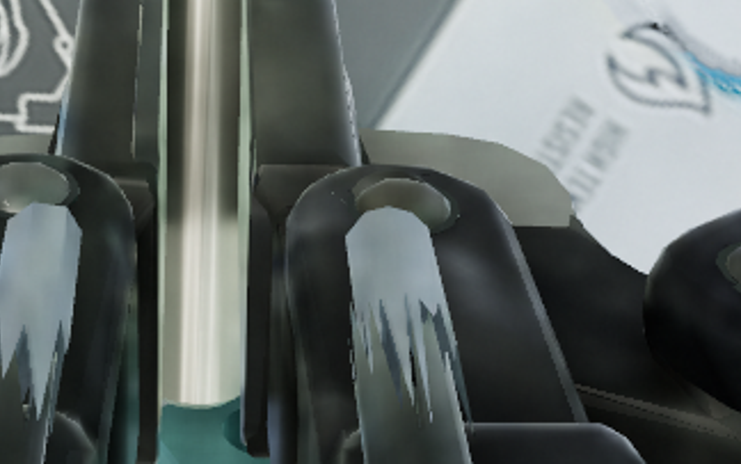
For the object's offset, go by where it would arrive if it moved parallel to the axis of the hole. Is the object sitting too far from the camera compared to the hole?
No
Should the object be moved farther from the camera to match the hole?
Yes
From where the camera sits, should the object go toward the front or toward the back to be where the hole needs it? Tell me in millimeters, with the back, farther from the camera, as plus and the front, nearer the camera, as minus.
+1.9 mm
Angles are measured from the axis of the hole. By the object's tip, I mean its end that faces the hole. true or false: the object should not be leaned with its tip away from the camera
false
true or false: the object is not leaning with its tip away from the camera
true
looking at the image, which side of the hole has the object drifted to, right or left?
left
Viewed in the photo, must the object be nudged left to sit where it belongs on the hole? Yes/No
No
